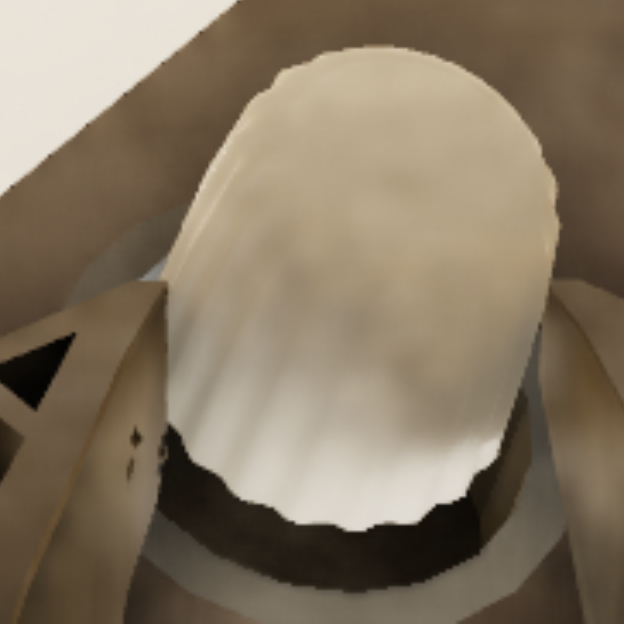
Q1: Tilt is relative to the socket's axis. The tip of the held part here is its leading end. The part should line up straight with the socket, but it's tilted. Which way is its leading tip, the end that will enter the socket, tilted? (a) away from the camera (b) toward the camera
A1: a
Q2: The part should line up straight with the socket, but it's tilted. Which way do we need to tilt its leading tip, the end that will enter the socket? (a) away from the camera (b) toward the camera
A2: b
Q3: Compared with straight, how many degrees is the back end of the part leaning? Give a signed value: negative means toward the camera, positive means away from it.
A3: -4.3°
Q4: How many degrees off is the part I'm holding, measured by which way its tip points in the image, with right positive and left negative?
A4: -1.6°
